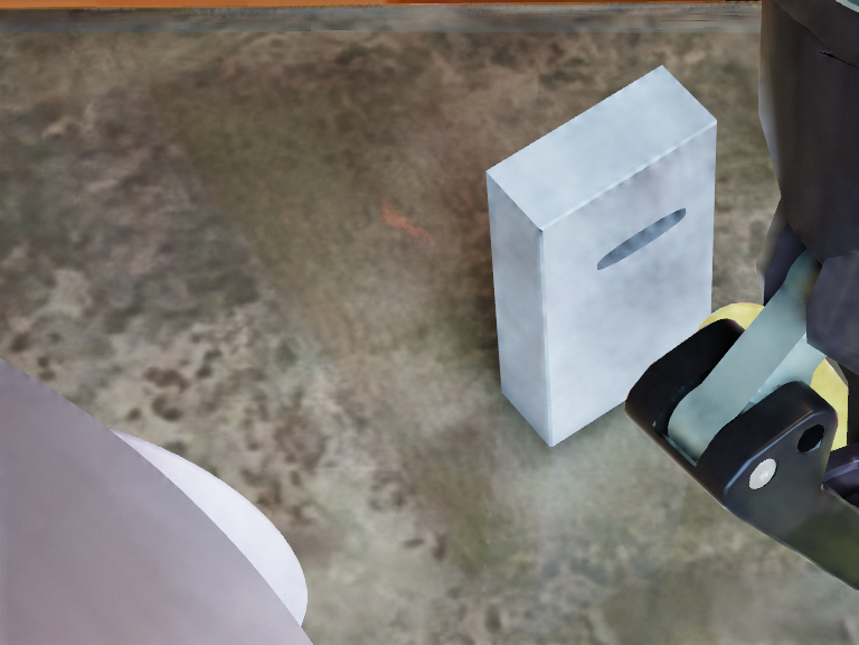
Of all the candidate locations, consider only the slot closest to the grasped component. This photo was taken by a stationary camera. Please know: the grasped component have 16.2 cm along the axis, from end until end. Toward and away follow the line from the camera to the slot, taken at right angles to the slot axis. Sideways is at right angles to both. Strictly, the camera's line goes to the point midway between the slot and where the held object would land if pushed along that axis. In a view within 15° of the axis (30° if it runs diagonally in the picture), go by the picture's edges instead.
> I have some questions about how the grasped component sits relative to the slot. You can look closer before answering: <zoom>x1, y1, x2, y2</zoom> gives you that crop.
<zoom>530, 110, 780, 360</zoom>
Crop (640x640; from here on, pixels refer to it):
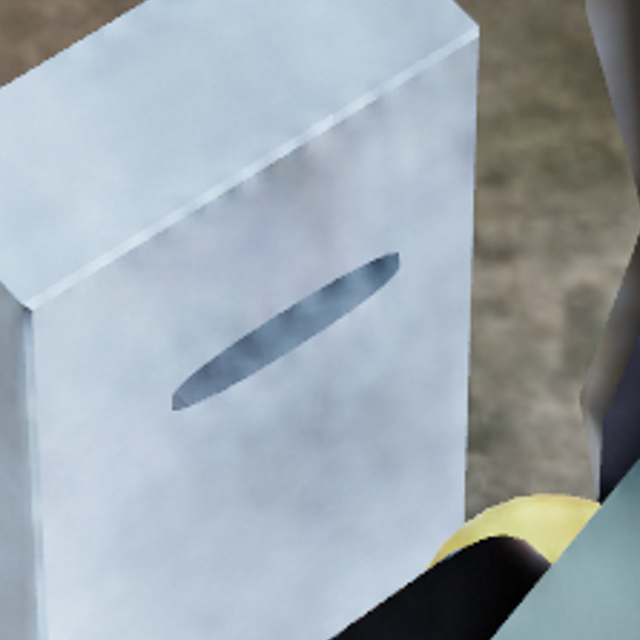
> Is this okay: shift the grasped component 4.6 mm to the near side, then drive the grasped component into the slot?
Not yet. That move goes the wrong way. Tilt the grasped component's rear end 2.8° to the far side, pivoting on its leading end. Shift the grasped component 4.6 mm to the far side. Then slide it straight in.
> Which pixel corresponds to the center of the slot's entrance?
(286, 331)
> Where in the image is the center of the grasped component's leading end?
(472, 522)
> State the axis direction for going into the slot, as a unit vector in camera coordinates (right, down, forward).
[-0.58, -0.66, 0.49]
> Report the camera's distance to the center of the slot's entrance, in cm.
63.5 cm
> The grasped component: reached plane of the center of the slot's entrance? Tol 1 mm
No
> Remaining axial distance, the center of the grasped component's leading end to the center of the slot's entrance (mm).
26.0 mm
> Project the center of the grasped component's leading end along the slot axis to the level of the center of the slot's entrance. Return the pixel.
(270, 310)
